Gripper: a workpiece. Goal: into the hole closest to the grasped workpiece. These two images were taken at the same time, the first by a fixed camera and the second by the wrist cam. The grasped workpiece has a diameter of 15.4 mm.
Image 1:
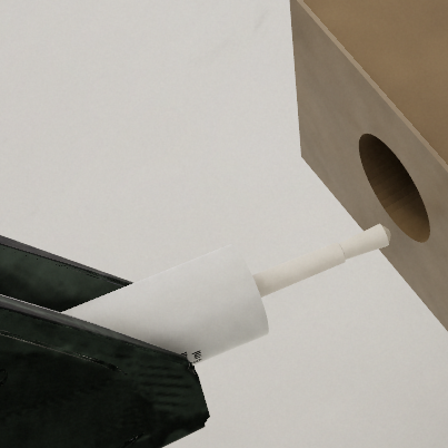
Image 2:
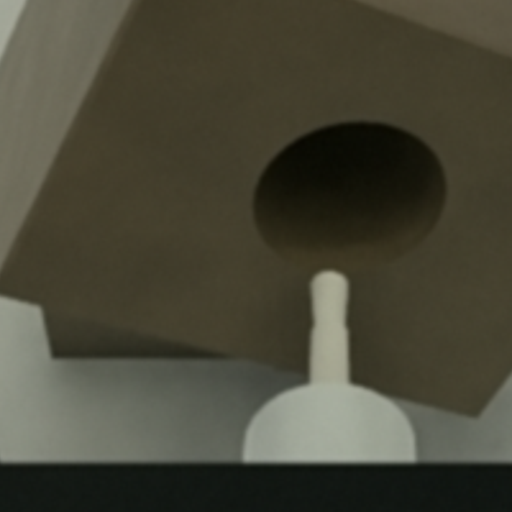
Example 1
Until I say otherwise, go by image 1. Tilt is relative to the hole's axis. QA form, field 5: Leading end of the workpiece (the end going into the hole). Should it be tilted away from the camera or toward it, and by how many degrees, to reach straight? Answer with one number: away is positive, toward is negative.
4°
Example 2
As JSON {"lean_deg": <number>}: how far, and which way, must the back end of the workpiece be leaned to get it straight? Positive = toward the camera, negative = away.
{"lean_deg": 4}
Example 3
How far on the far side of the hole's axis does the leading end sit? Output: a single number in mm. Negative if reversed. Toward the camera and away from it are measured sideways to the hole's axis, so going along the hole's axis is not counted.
6.7
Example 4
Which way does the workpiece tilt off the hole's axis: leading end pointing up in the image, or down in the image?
Down
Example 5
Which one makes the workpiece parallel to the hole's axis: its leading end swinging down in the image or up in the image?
Up
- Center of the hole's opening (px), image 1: (393,188)
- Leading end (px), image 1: (389,232)
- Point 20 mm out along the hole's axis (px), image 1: (289,249)
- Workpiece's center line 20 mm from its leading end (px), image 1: (276,278)
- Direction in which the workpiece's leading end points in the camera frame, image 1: [0.91, -0.35, 0.22]
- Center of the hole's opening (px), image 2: (350,200)
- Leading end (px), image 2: (329,279)
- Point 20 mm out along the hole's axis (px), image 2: (382,338)
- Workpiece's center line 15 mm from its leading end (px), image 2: (329,375)
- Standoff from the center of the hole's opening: 2.2 mm
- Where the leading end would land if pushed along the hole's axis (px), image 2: (326,265)
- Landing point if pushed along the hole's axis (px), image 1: (400,225)
